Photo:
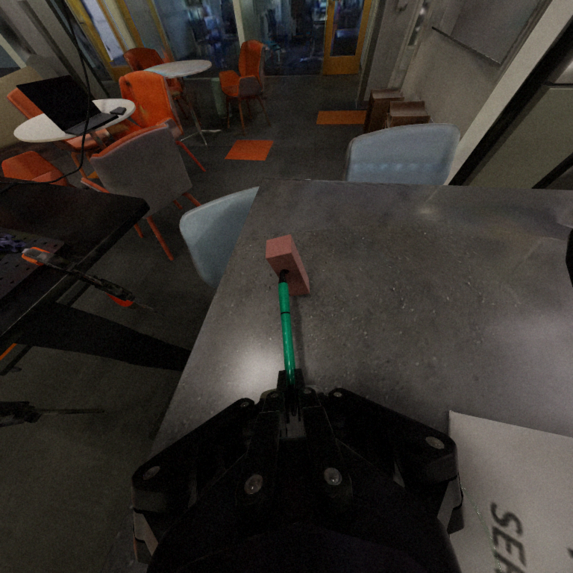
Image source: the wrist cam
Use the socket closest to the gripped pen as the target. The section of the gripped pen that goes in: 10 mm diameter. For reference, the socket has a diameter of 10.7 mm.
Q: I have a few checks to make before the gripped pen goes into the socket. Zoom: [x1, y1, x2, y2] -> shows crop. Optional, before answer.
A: [230, 230, 330, 330]
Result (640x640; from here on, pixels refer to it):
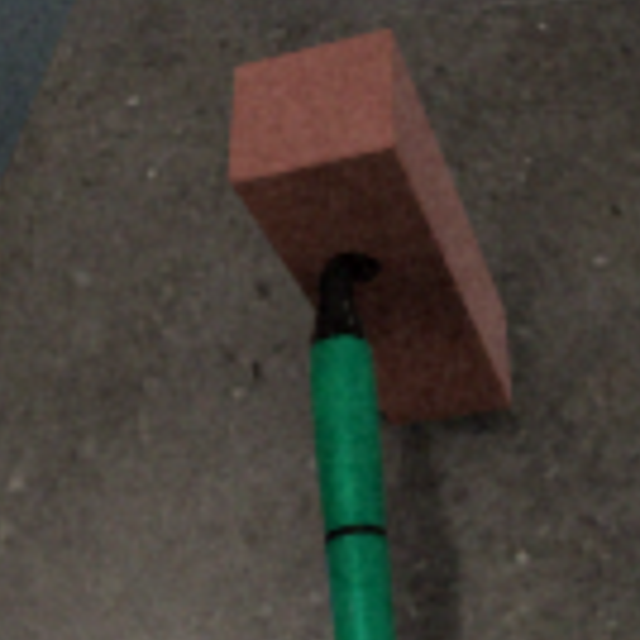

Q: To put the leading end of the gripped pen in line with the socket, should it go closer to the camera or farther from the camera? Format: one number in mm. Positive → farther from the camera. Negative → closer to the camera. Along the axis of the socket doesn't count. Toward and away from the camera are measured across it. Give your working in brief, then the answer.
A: Leading end at (333, 273), socket at (352, 268)
Gap along the axis ≈ 0.6 mm
Pushed straight in, it lands at (333, 271)
Its miss has a component of 2.4 px farther from the camera
Scale that way ≈ 3.04 px/mm
Offset = 2.4 / 3.04 = 0.8 mm
Answer: -0.8

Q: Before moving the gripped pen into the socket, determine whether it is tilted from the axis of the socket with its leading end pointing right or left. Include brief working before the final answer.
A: Leading end at (333, 273)
50 mm back along its center line: (354, 518)
If it were straight, that would be at (331, 519)
The difference has a component of 22.8 px right
At about 5.96 px/mm, that's 22.8 / 5.96 = 3.8 mm
Its back end leans asin(3.8 / 50) = 4° that way, so its leading end points left
Answer: Left

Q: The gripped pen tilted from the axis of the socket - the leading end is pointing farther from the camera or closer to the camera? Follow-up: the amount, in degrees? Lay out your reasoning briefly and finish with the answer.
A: Leading end at (333, 273)
50 mm back along its center line: (354, 518)
If it were straight, that would be at (331, 519)
The difference has a component of 0.0 px farther from the camera
At about 2.32 px/mm, that's 0.0 / 2.32 = 0.0 mm
Its back end leans asin(0.0 / 50) = 0° that way
Answer: 0°

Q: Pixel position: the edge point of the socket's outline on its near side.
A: (352, 252)

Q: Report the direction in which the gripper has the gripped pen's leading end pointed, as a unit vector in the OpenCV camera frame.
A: [-0.08, -0.86, 0.50]

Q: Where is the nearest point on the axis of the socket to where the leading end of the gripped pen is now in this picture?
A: (352, 271)

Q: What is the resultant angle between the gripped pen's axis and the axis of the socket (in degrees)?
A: 4
